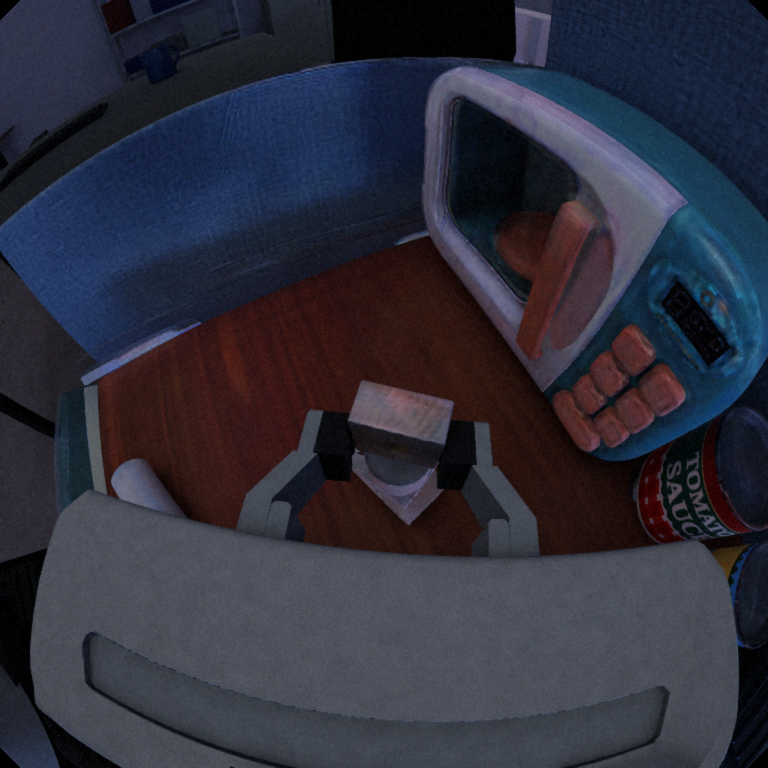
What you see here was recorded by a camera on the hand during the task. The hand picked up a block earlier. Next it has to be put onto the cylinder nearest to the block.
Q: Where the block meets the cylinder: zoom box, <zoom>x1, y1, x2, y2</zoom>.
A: <zoom>330, 380, 470, 520</zoom>
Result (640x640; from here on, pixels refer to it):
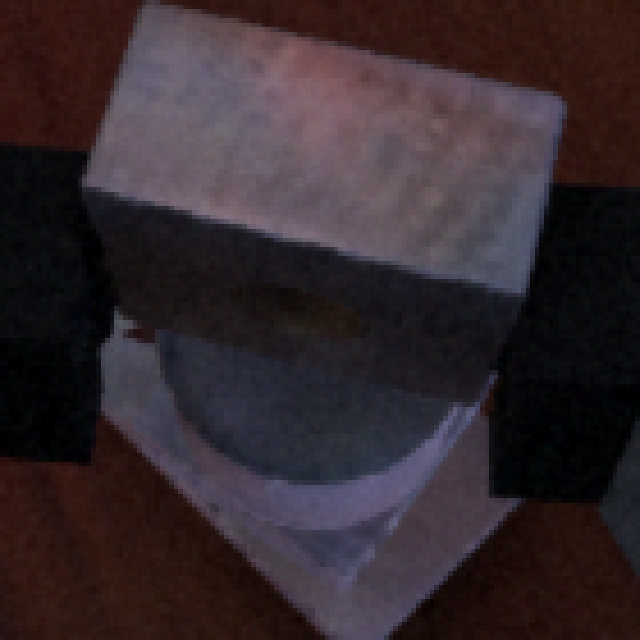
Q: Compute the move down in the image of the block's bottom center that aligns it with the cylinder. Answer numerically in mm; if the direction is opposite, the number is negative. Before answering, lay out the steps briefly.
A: Bottom at (318, 282), cylinder at (317, 328)
Gap along the axis ≈ 16.7 mm
Pushed straight on, it lands at (317, 333)
Its miss has a component of 4.9 px down in the image
Scale that way ≈ 10.73 px/mm
Offset = 4.9 / 10.73 = 0.5 mm
So: -0.5
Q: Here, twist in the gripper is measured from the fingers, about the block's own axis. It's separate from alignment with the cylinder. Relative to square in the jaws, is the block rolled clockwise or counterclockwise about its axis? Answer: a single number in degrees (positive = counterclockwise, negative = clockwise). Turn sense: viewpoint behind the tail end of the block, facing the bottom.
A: -10
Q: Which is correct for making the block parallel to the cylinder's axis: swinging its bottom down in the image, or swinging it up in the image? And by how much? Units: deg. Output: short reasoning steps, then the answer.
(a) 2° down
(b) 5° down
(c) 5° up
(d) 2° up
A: Bottom at (318, 282)
20 mm back along its center line: (324, 191)
If it were straight, that would be at (320, 203)
The difference has a component of 11.5 px up in the image
At about 13.66 px/mm, that's 11.5 / 13.66 = 0.8 mm
Its tail end leans asin(0.8 / 20) = 2° that way, so its bottom points down in the image
So: d
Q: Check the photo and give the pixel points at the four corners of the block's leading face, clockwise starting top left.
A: (168, 159), (515, 243), (476, 410), (117, 320)
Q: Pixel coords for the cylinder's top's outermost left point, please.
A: (154, 329)
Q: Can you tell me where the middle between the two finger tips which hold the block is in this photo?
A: (312, 199)
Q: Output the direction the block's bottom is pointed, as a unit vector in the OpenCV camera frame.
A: [0.02, 0.46, 0.89]
